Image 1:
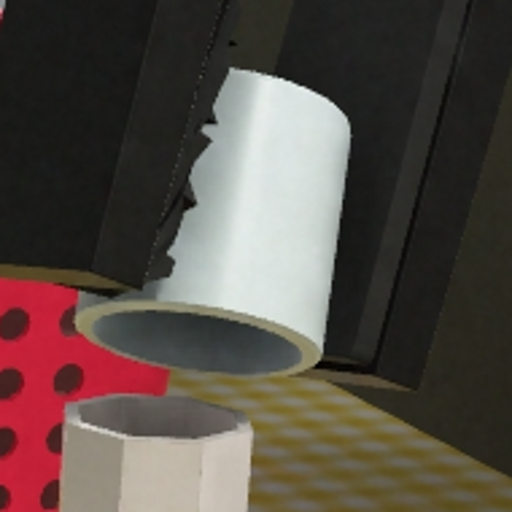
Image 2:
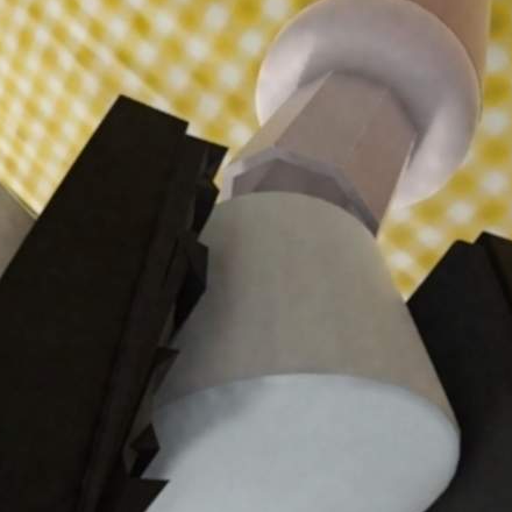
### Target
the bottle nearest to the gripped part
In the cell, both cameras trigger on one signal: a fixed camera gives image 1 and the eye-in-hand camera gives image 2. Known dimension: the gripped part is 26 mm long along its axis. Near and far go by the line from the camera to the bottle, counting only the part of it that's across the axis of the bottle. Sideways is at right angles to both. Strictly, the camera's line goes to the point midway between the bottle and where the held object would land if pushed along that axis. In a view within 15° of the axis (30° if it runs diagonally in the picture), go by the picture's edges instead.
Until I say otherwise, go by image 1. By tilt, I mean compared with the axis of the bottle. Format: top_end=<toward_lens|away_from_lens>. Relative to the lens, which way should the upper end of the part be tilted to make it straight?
top_end=toward_lens
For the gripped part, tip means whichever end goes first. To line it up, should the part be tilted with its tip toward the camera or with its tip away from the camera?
Tilt it 28° with its tip away from the camera.
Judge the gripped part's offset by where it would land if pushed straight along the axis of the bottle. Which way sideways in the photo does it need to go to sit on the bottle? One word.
left
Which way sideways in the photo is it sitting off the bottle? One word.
right
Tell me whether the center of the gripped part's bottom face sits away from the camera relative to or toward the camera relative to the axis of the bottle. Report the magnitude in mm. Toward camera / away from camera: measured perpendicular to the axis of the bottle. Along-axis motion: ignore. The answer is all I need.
1.1 mm toward
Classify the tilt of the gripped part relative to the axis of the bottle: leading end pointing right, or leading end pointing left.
left
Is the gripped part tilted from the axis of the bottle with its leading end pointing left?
yes
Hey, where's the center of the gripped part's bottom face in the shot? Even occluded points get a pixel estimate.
(197, 343)
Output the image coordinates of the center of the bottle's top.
(158, 417)
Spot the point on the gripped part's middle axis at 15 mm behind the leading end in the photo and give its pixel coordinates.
(217, 206)
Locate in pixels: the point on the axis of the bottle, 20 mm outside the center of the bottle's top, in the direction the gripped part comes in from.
(172, 228)
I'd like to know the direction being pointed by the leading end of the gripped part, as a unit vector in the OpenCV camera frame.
[-0.12, 0.96, -0.26]
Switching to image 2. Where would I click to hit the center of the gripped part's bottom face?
(271, 295)
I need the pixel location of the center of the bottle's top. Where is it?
(292, 224)
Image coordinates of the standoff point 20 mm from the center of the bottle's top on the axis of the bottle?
(212, 348)
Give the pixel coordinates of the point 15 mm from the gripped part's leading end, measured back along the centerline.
(280, 392)
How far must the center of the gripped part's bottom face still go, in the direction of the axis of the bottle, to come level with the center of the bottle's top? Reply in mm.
8.4 mm
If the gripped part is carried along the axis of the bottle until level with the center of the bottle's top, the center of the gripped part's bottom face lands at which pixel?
(298, 248)
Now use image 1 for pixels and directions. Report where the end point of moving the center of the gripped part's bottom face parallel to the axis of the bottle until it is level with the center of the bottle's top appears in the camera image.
(191, 422)
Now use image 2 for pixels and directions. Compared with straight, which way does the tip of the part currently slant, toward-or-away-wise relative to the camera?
Away from the camera
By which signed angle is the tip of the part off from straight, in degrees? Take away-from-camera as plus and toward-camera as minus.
+21°
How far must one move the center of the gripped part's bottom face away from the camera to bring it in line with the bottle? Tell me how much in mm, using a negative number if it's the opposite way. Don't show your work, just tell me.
-3.0
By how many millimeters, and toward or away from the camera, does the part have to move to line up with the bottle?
3.0 mm toward the camera.
